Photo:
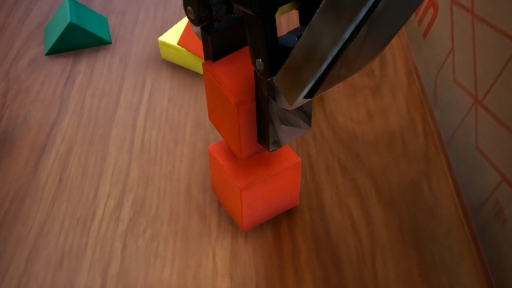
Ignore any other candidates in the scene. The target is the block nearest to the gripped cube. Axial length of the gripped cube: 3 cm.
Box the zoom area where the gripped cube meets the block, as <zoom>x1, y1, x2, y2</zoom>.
<zoom>140, 50, 350, 260</zoom>
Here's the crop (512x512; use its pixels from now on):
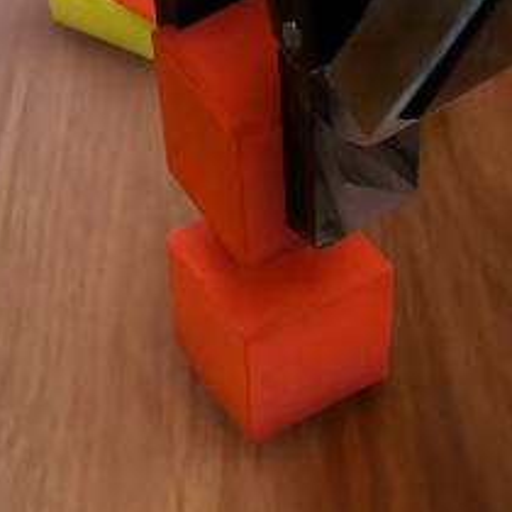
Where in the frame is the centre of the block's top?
(276, 250)
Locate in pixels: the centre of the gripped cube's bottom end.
(279, 188)
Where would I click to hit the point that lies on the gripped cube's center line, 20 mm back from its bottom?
(275, 98)
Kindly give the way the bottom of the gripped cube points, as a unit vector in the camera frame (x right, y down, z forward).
[0.04, 0.70, 0.71]
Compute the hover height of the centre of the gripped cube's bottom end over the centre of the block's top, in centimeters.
1.09
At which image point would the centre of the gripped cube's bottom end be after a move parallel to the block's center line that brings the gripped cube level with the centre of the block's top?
(281, 234)
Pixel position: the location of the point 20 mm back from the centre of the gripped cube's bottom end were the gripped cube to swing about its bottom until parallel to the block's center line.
(276, 97)
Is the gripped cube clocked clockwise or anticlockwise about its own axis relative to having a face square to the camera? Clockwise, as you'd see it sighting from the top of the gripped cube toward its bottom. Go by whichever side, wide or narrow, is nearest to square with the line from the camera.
anticlockwise
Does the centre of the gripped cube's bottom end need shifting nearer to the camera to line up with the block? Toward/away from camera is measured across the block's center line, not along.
yes
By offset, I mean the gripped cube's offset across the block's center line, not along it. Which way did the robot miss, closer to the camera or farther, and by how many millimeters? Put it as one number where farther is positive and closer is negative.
+4.0 mm
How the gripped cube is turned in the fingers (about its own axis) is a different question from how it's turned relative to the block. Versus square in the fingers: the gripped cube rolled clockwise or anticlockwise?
clockwise
